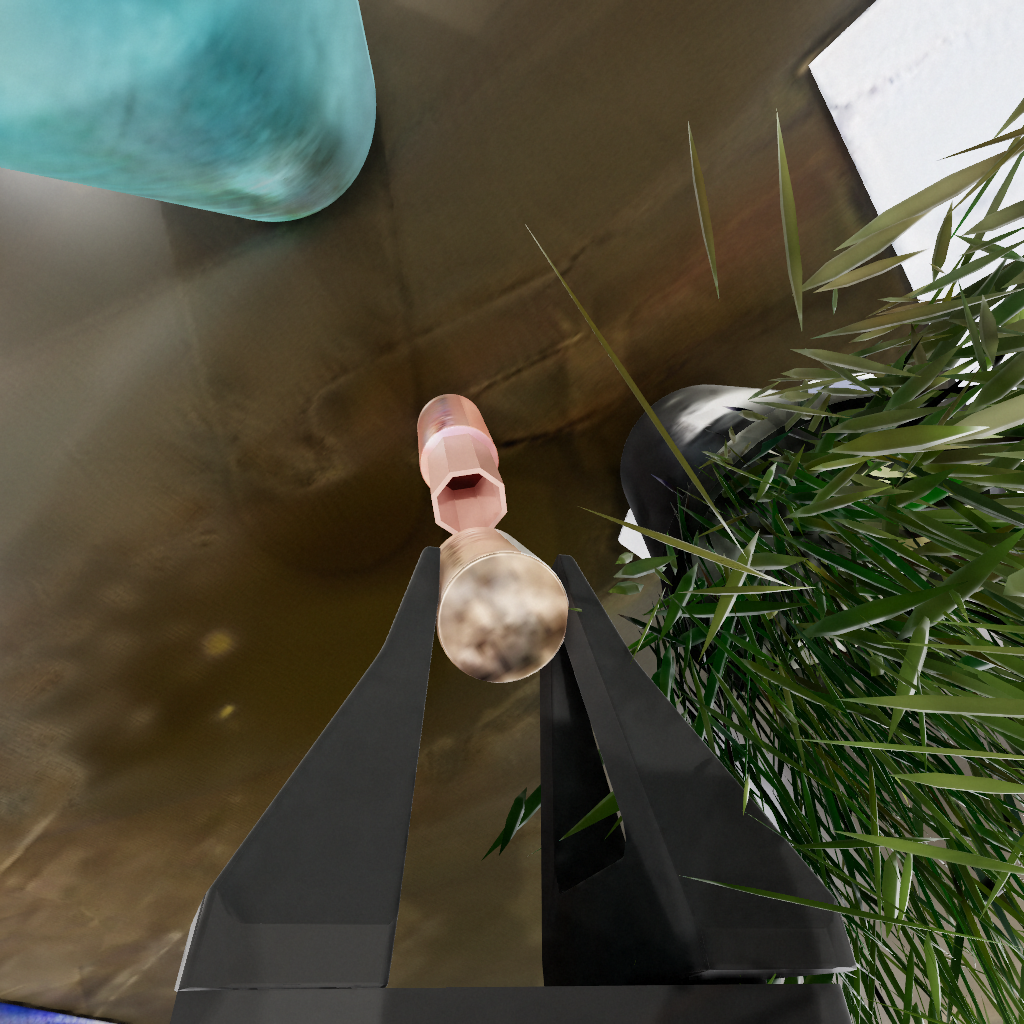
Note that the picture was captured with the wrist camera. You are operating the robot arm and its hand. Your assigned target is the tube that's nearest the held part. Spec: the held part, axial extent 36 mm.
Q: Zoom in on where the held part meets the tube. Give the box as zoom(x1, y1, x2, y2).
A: zoom(270, 430, 660, 820)
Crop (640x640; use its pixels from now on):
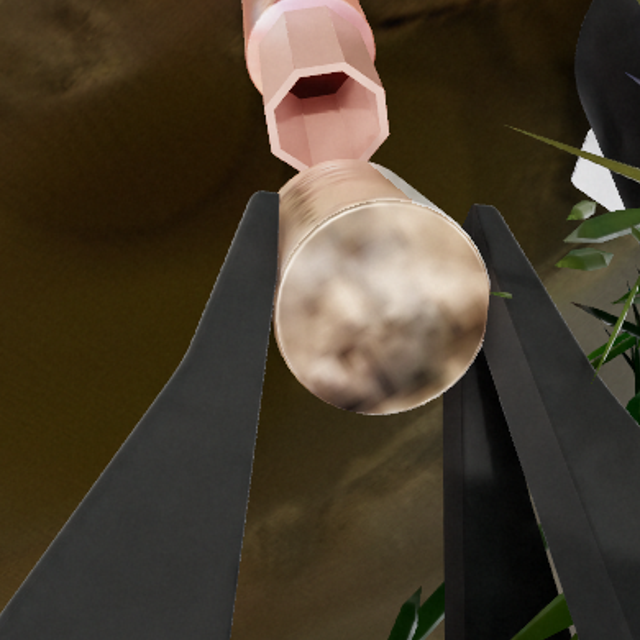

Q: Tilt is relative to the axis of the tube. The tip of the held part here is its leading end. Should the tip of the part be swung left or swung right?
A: It should be swung right.

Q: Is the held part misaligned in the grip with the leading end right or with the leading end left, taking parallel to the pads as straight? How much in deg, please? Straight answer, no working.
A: 1.8 deg left

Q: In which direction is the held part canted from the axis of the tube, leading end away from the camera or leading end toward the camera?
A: away

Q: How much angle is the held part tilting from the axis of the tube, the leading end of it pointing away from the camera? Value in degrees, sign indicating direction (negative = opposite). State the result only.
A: 17.0

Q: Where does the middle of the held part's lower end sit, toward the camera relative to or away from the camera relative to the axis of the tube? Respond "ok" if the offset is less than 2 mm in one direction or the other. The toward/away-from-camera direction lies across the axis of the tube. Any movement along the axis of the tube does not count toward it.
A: away

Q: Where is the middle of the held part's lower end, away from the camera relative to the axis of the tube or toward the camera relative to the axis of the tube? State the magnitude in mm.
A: 13.1 mm away
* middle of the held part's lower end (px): [344, 242]
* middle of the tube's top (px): [327, 121]
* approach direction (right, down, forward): [-0.16, -0.40, 0.90]
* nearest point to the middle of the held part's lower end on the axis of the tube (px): [338, 164]
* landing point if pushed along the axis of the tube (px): [333, 193]
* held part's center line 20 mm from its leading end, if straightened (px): [361, 318]
